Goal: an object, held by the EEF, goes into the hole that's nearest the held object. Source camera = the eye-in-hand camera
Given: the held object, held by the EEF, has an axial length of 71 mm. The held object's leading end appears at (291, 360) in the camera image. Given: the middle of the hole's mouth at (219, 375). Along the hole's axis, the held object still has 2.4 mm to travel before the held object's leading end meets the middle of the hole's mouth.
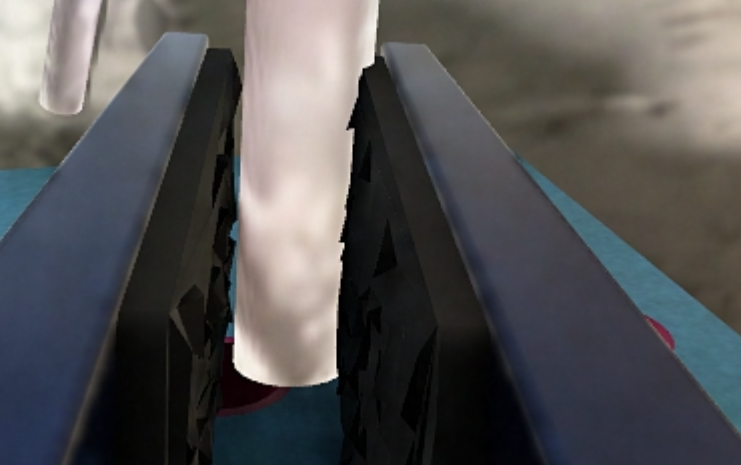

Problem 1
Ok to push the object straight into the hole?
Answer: No. Tilt the object's back end 4° toward the camera, pivoting on its leading end. Move the object 6.4 mm left and 0.9 mm away from the camera. Then push it straight in.
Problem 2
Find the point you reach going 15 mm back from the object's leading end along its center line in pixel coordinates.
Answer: (300, 201)
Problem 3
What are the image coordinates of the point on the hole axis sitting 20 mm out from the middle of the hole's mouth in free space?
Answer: (223, 170)
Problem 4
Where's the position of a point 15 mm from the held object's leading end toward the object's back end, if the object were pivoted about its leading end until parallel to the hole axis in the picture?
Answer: (299, 206)
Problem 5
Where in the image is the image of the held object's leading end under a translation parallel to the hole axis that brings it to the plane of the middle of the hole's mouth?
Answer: (290, 383)
